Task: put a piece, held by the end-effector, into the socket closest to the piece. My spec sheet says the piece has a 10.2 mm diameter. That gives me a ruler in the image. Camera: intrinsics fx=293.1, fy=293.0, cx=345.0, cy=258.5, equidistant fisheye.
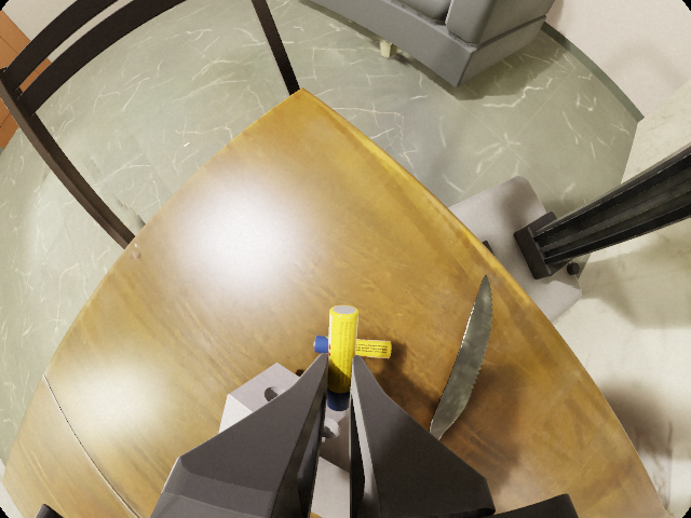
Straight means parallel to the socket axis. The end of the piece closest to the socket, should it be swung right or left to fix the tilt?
It should be swung left.
